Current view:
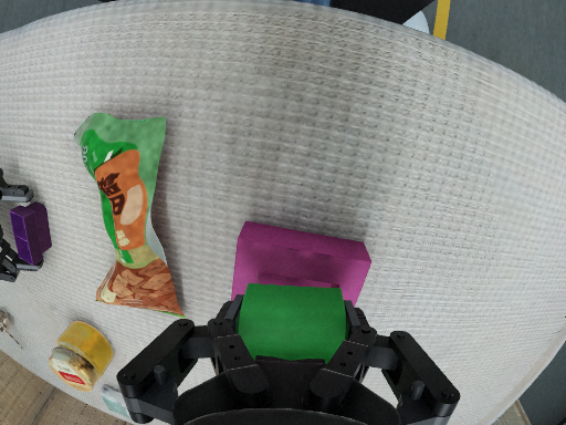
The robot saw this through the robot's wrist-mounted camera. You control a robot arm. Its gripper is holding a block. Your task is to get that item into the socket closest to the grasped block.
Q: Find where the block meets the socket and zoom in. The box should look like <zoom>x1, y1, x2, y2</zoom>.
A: <zoom>180, 205, 400, 425</zoom>
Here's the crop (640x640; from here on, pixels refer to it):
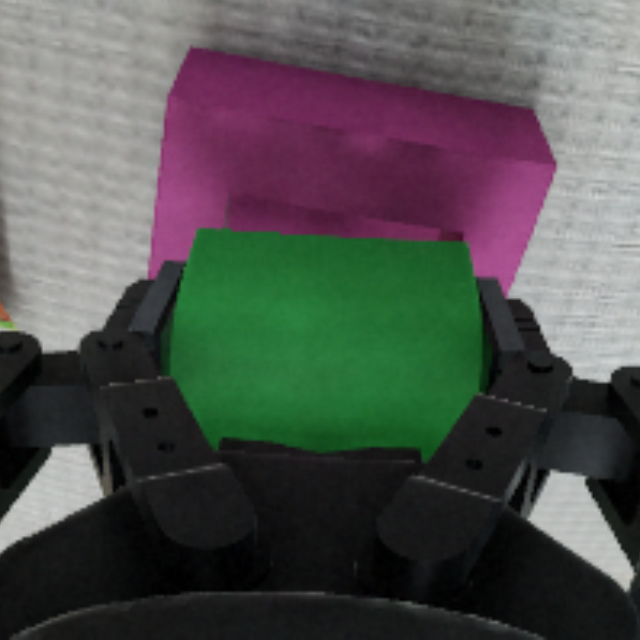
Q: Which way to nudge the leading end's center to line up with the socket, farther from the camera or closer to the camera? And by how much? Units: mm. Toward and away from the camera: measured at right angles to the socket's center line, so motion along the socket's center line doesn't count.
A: farther, 14 mm
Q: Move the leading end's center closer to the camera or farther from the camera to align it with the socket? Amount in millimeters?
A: farther, 14 mm
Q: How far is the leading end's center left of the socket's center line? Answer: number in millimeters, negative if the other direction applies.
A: -1
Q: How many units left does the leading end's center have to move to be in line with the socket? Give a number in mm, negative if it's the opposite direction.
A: 1
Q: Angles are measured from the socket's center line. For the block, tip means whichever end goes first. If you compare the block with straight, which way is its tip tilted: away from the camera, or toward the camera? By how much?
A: Away from the camera, 2.1 degrees
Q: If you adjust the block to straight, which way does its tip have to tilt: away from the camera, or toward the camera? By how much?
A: Toward the camera, 2.1 degrees
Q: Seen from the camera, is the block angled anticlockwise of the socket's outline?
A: Yes
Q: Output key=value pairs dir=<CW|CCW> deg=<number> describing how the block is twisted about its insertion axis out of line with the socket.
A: dir=CCW deg=8.5
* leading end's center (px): [326, 338]
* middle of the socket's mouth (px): [325, 303]
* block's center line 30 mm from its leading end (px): [320, 425]
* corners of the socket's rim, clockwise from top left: [228, 192], [465, 233], [406, 393], [201, 360]
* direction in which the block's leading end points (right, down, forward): [0.06, -0.33, 0.94]
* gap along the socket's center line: 29 mm
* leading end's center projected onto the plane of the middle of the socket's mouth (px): [329, 267]
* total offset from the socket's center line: 14 mm
